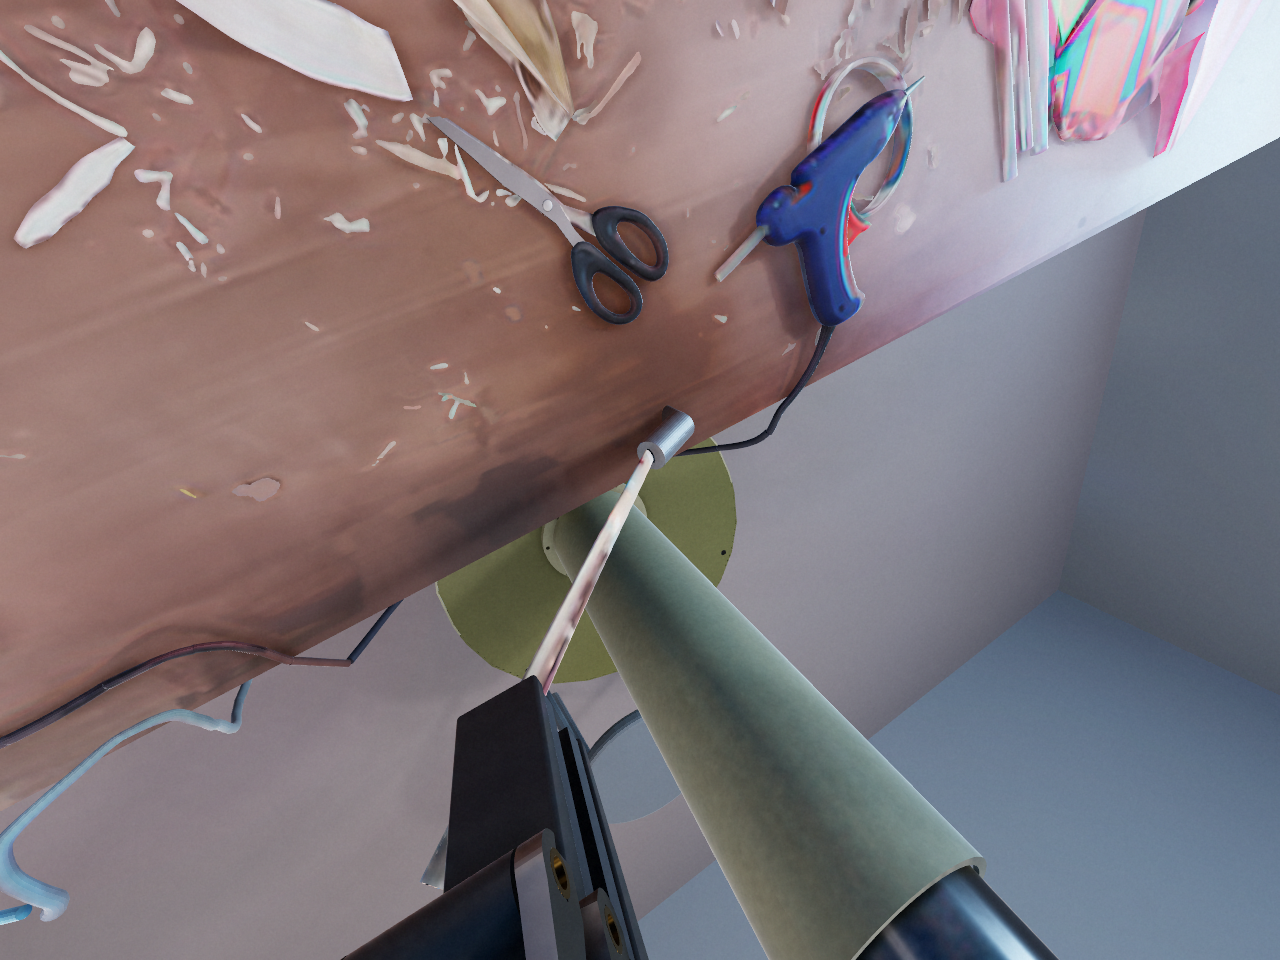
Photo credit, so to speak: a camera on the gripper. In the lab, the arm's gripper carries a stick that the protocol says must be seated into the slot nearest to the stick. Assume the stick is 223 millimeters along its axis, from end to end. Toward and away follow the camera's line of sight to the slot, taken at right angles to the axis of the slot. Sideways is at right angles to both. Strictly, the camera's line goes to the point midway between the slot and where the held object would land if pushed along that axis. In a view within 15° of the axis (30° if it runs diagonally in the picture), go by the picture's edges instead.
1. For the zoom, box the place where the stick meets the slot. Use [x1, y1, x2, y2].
[580, 410, 680, 510]
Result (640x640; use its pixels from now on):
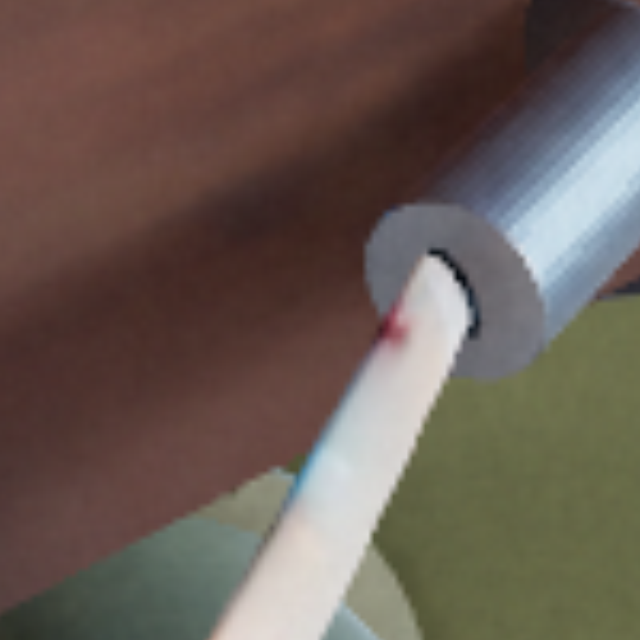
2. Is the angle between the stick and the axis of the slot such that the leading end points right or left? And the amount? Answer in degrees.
8.9 degrees left
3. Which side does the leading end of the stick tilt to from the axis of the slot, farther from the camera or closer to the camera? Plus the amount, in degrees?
15.9 degrees farther
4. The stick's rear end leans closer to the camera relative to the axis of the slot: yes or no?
Yes
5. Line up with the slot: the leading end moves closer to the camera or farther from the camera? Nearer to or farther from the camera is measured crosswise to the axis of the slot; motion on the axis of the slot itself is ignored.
Farther
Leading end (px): [445, 288]
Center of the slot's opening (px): [453, 293]
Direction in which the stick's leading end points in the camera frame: [0.23, -0.48, 0.85]
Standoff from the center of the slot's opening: 2.9 mm
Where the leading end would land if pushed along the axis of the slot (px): [459, 274]
